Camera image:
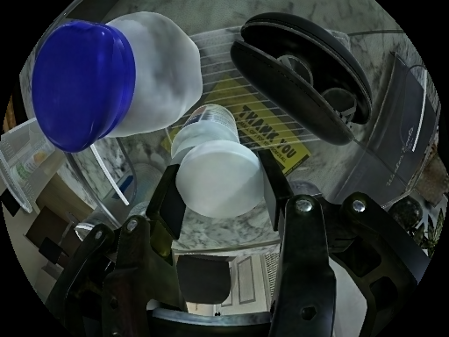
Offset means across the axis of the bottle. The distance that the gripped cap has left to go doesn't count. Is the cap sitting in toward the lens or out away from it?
in

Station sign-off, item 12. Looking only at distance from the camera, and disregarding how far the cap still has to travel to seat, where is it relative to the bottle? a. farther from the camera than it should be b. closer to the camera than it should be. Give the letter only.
b

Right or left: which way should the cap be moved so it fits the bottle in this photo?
left

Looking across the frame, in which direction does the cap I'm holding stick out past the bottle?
To the right.
